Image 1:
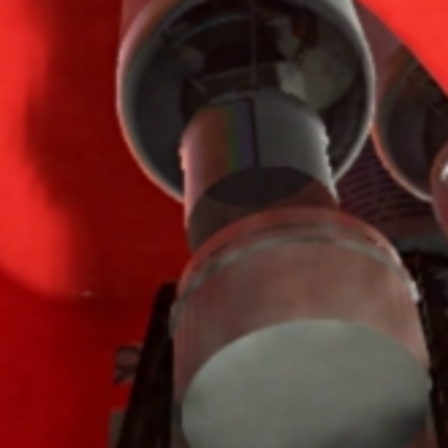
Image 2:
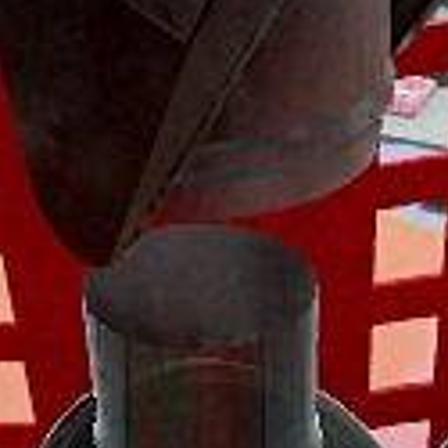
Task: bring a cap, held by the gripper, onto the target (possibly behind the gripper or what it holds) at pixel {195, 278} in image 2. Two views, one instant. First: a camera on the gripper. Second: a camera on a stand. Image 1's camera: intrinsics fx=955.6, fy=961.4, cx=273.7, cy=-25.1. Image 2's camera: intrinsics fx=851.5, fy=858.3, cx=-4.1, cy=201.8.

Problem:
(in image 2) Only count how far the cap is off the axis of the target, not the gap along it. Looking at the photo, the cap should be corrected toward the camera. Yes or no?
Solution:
Yes
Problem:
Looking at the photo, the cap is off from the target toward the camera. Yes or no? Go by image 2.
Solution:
No
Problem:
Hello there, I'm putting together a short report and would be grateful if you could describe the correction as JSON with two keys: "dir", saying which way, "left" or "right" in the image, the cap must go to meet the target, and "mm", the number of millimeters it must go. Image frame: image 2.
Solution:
{"dir": "left", "mm": 1}
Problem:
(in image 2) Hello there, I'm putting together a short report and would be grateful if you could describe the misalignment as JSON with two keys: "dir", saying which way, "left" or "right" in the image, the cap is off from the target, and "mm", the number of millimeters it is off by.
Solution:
{"dir": "right", "mm": 1}
